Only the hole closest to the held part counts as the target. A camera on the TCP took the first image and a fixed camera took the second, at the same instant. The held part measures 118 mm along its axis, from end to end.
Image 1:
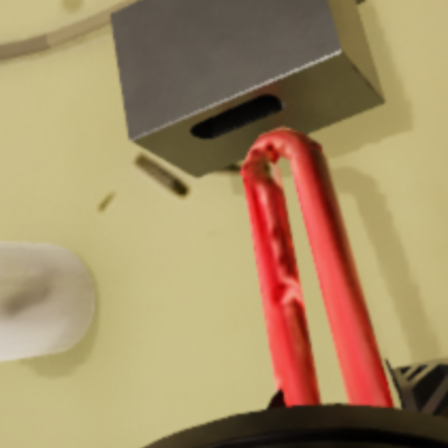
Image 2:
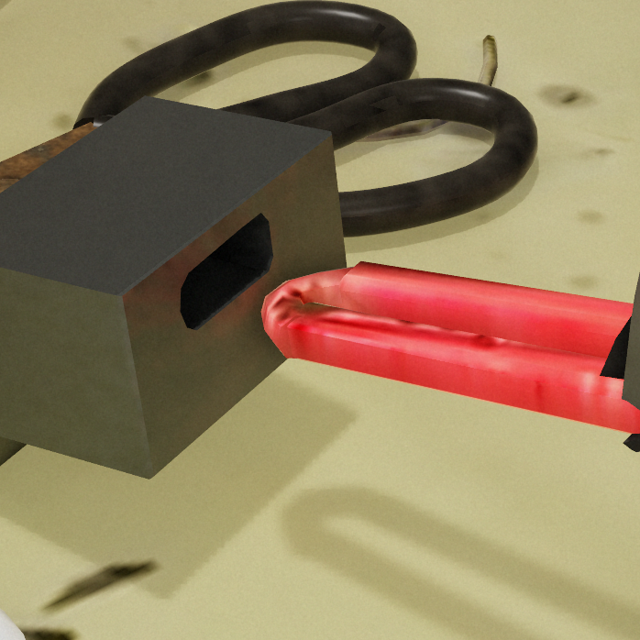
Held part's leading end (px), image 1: [273, 131]
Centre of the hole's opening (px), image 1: [235, 118]
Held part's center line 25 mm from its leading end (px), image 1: [292, 221]
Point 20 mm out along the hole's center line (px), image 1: [251, 191]
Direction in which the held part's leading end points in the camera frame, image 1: [-0.20, -0.87, 0.45]
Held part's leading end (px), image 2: [271, 303]
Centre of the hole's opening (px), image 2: [226, 273]
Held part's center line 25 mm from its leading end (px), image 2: [406, 328]
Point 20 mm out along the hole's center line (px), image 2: [335, 298]
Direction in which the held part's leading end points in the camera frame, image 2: [-0.86, -0.18, 0.49]
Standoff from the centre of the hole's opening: 3 mm
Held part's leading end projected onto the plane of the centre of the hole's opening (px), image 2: [255, 299]
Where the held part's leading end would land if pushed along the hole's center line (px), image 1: [271, 120]

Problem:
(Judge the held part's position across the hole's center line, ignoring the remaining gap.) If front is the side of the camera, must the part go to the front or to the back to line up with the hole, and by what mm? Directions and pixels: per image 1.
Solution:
To the front, 5 mm.

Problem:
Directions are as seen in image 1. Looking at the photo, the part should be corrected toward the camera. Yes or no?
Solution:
Yes

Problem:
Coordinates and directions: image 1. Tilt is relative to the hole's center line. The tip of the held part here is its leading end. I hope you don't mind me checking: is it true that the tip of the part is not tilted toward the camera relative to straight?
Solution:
Yes

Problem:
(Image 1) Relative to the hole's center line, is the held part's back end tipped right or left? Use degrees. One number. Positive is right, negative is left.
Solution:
-1
